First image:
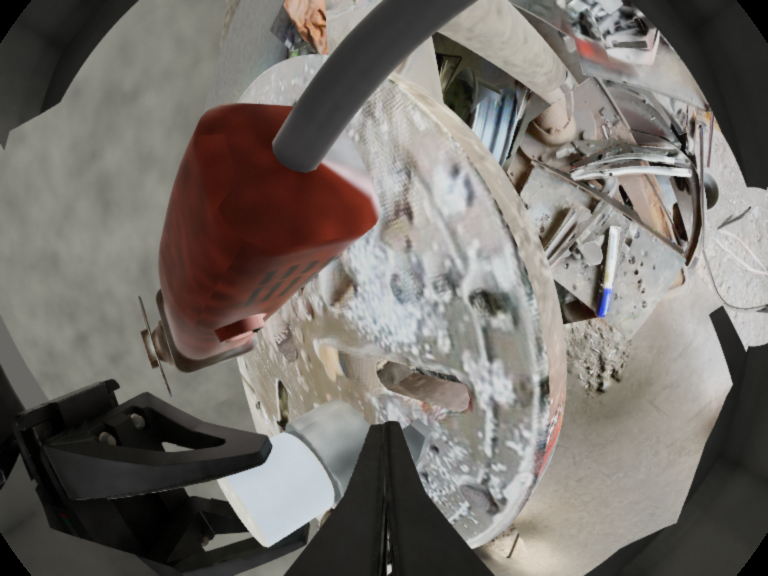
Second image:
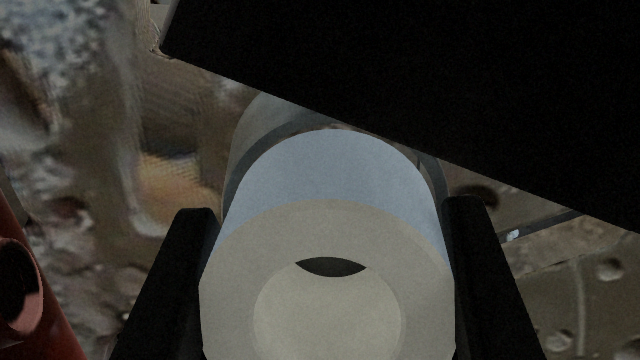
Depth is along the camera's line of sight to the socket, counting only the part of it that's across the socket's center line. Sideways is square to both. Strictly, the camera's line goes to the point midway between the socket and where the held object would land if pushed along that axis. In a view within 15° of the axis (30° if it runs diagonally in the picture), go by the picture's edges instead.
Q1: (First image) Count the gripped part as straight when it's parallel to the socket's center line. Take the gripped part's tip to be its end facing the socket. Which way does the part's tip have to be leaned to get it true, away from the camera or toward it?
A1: Toward
